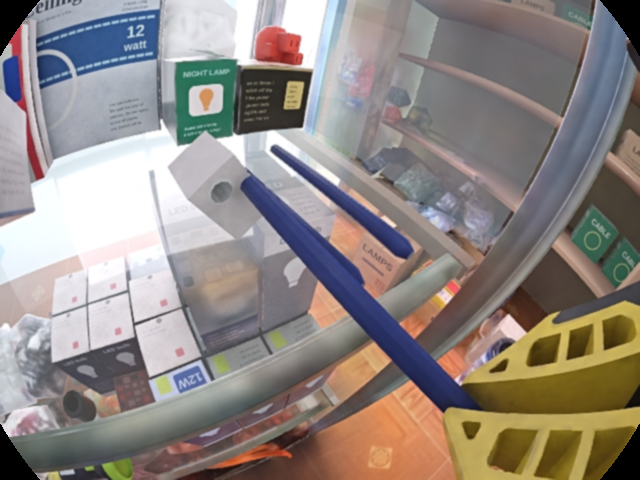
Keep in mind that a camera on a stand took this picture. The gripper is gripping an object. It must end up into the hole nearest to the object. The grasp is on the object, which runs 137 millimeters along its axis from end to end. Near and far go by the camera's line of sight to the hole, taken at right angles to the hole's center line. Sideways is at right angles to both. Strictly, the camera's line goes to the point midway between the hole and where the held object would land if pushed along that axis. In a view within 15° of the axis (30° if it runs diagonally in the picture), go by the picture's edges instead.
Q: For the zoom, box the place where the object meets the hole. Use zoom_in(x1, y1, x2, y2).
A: zoom_in(170, 120, 300, 250)
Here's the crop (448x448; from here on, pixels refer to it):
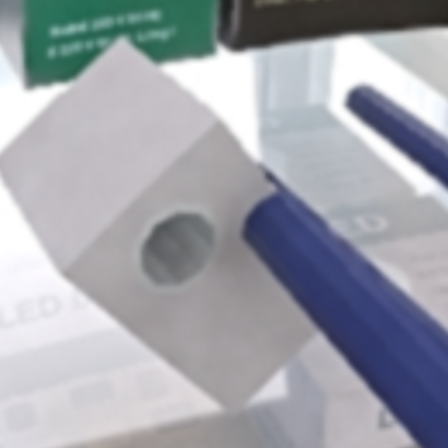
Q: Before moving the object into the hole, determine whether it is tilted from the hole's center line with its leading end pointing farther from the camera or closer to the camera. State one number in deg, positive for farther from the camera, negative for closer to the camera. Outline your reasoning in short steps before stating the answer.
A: Leading end at (270, 220)
20 mm back along its center line: (370, 330)
If it were straight, that would be at (367, 307)
The difference has a component of 19.8 px farther from the camera
At about 6.19 px/mm, that's 19.8 / 6.19 = 3.2 mm
Its tail end leans asin(3.2 / 20) = 9° that way, so its leading end points closer to the camera
Final answer: -9
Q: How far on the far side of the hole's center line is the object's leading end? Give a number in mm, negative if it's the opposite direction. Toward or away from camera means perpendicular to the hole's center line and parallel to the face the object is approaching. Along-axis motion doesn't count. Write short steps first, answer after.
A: Leading end at (270, 220), hole at (178, 249)
Gap along the axis ≈ 2.0 mm
Pushed straight in, it lands at (262, 212)
Its miss has a component of 34.6 px farther from the camera
Scale that way ≈ 6.59 px/mm
Offset = 34.6 / 6.59 = 5.3 mm
Final answer: 5.3
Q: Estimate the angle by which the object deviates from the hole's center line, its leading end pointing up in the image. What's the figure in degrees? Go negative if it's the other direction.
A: 4
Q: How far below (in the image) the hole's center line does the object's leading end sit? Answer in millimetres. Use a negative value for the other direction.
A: -9.8
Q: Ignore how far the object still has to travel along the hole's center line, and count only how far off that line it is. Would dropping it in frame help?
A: Yes
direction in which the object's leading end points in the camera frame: [-0.65, -0.68, 0.33]
